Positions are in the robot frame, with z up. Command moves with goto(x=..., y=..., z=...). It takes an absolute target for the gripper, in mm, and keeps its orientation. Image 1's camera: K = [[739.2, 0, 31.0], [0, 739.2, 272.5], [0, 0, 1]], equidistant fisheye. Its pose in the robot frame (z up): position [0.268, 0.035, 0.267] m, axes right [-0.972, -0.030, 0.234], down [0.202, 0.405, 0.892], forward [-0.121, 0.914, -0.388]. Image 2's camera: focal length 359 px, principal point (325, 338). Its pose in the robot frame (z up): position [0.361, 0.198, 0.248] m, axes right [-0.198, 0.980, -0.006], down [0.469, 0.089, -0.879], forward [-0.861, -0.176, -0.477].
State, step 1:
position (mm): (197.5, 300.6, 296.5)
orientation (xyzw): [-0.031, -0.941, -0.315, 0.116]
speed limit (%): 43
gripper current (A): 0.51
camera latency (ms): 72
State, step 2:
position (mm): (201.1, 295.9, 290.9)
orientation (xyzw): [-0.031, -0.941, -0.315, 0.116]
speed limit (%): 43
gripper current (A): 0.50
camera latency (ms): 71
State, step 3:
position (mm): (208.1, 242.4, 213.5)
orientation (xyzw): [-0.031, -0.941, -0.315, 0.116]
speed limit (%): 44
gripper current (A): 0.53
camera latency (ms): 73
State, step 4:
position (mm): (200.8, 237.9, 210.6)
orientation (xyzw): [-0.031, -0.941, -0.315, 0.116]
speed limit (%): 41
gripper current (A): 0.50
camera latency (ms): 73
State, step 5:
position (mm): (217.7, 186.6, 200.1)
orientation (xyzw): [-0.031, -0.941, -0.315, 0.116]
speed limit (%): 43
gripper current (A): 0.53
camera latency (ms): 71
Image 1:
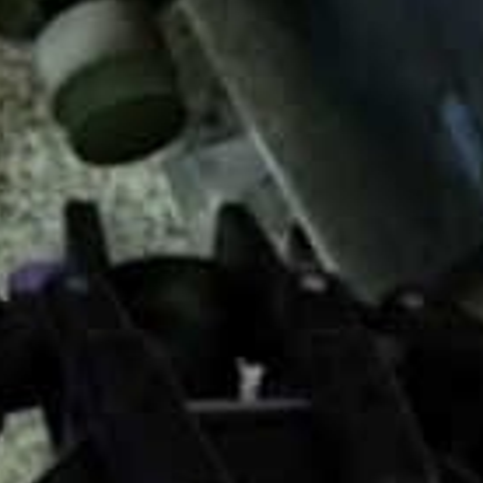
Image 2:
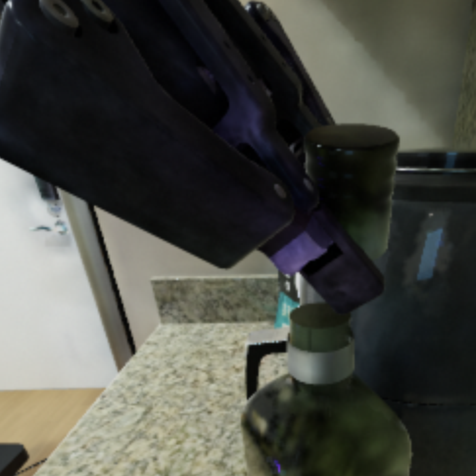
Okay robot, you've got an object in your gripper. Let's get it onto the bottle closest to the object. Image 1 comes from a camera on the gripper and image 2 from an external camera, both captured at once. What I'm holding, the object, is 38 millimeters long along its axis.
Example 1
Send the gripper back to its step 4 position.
goto(x=200.8, y=237.9, z=210.6)
